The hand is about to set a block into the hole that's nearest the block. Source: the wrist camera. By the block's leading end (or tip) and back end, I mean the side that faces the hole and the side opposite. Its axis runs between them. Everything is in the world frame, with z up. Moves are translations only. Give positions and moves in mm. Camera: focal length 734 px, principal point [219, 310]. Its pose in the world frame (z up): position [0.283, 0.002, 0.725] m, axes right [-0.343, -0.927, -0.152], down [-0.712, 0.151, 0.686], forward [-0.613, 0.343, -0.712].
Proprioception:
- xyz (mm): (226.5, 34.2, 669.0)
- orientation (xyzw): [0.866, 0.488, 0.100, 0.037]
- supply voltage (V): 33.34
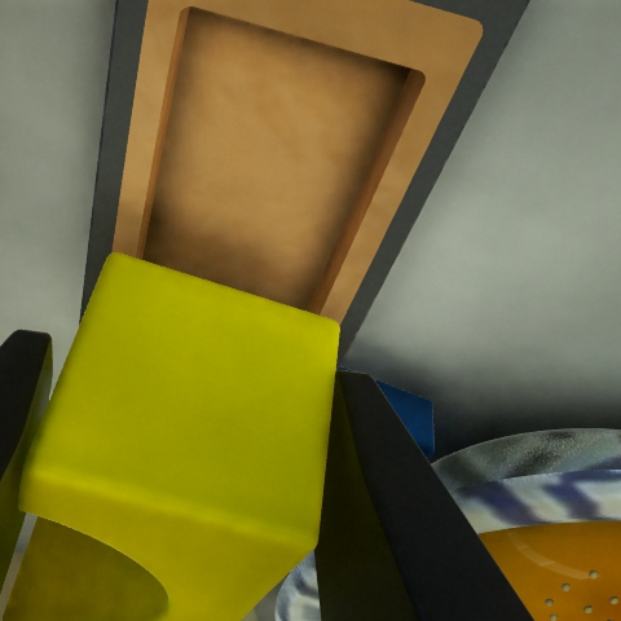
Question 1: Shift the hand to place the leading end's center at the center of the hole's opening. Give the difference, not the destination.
(13.6, -13.3, -23.5)
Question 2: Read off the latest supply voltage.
33.34 V
